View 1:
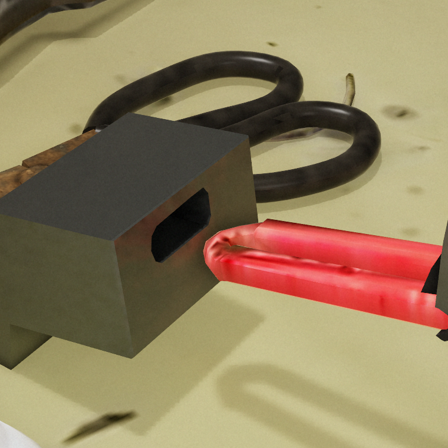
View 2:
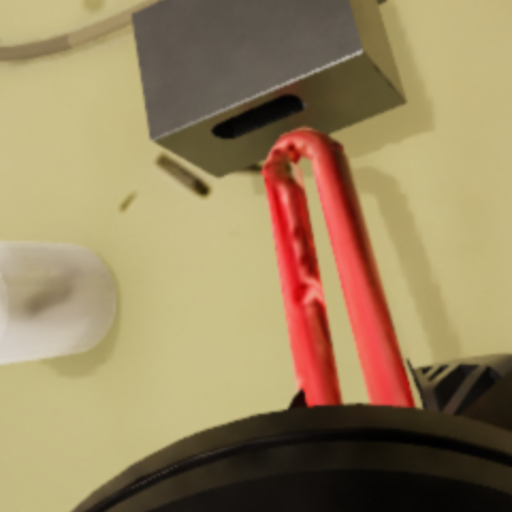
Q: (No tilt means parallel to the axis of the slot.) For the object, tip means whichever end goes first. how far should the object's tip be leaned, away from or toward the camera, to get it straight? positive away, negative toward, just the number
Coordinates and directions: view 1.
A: -2°

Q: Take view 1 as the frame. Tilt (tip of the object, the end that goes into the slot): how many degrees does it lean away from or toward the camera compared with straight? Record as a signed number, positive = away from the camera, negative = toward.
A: 2°

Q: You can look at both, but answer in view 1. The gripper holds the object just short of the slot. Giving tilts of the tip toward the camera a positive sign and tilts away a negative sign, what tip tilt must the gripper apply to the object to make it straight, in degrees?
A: +2°

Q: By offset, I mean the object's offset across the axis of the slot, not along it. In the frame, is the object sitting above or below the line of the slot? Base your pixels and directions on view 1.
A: Below

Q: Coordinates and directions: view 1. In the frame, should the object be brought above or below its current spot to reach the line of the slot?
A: Above

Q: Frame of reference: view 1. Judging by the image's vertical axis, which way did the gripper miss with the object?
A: Down

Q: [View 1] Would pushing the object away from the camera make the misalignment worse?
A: Yes

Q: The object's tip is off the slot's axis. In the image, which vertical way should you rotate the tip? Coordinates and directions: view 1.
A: Up

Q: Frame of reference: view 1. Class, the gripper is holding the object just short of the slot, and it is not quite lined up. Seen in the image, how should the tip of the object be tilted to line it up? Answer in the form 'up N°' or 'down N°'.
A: up 2°
